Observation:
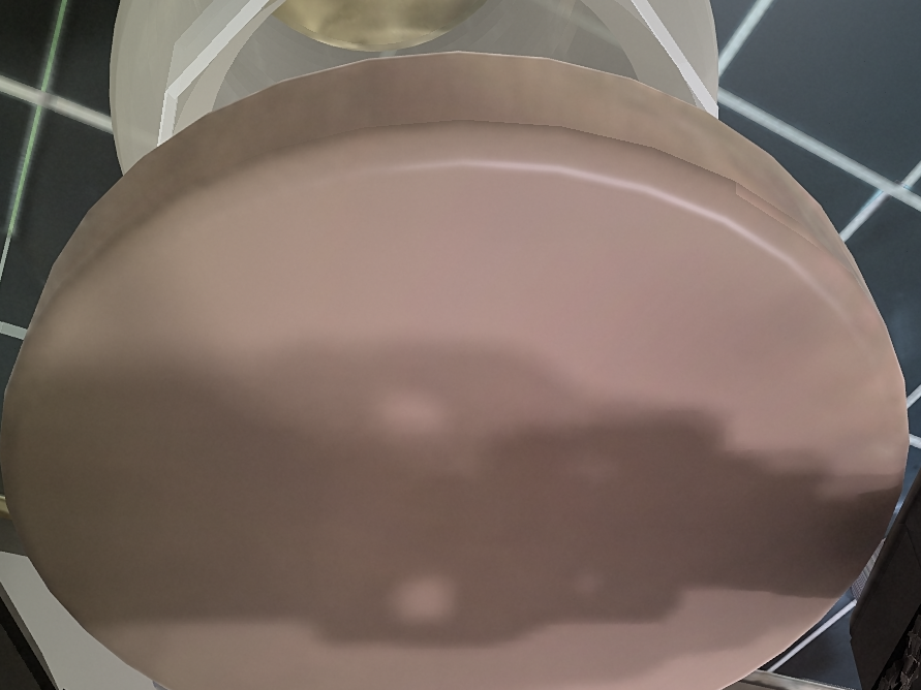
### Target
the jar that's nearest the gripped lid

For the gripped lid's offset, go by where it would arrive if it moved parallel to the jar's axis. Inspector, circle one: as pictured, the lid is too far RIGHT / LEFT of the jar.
Left
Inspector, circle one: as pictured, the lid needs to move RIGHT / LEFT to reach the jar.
Right
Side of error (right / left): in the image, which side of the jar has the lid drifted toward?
Left
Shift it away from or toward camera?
Toward
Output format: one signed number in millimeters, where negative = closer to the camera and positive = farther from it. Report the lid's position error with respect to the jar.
17
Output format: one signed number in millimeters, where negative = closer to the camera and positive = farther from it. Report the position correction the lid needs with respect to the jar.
-17
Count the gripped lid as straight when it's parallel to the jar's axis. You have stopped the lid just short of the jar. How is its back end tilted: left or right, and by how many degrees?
Left, 5°
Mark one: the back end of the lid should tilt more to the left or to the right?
right
